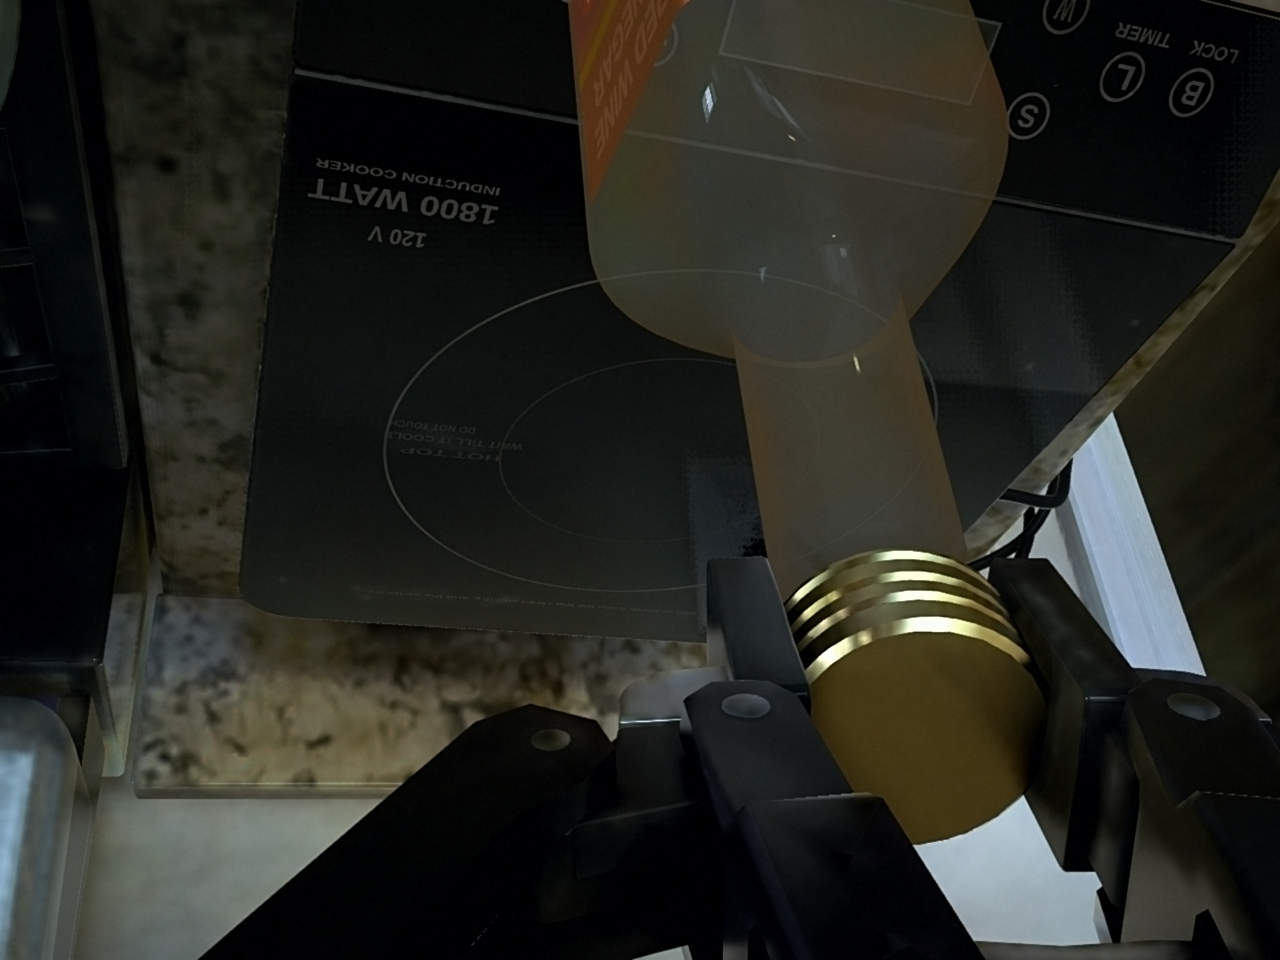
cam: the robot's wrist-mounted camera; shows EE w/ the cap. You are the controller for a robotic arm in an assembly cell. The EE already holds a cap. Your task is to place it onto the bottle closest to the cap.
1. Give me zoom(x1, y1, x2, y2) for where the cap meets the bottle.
zoom(630, 390, 1130, 890)
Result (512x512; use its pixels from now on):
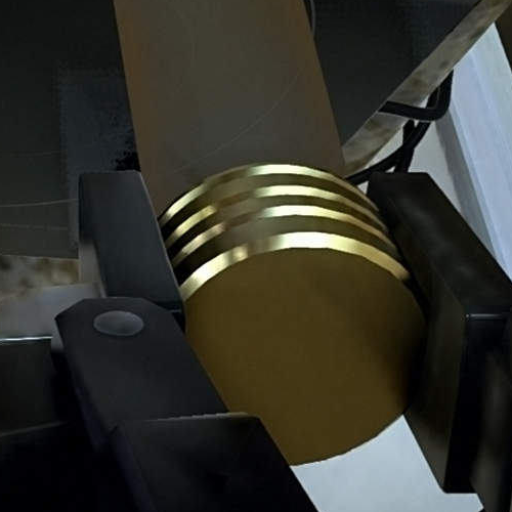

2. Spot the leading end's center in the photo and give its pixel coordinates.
(264, 275)

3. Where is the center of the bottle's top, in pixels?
(244, 184)

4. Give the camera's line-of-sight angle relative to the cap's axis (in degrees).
35 deg

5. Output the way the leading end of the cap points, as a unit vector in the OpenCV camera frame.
[-0.02, -0.43, 0.90]

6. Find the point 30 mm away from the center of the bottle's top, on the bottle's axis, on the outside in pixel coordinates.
(293, 418)

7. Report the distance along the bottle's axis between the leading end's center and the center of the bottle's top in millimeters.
12 mm

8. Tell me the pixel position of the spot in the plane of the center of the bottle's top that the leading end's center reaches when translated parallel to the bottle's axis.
(245, 186)

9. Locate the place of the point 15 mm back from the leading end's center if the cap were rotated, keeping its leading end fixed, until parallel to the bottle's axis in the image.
(289, 396)

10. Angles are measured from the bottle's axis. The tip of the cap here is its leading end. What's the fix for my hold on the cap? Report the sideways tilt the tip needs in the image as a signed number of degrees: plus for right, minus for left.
4°

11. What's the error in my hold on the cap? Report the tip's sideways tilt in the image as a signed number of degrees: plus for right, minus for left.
-4°

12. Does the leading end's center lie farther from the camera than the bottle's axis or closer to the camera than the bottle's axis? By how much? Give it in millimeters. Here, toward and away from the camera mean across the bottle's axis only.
0 mm

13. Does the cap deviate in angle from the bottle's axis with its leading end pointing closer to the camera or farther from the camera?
Farther

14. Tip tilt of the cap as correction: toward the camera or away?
As correction, the tip should be tilted 31° toward the camera.
